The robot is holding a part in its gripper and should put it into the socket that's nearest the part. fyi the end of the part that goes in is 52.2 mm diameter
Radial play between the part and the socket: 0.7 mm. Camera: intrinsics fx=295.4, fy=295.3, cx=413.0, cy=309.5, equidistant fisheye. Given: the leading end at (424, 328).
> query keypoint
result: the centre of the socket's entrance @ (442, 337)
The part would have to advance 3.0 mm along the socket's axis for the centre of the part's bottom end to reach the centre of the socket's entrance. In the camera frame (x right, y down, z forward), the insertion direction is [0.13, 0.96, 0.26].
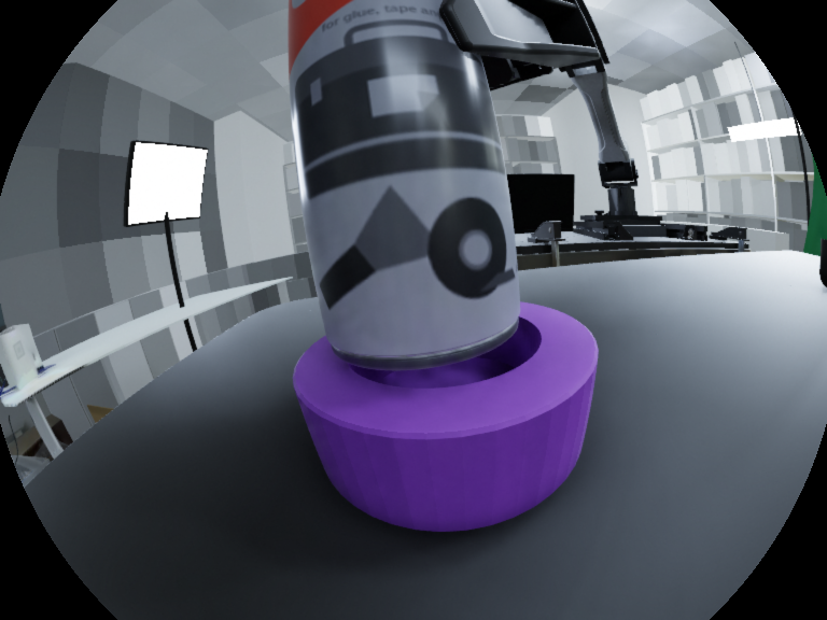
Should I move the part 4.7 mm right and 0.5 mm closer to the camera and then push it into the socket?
Yes. It's already straight, so go ahead.
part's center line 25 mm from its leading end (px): (410, 237)
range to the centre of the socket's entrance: 8.2 cm
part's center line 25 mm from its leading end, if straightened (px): (412, 236)
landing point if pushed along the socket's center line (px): (425, 338)
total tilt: 1 degree
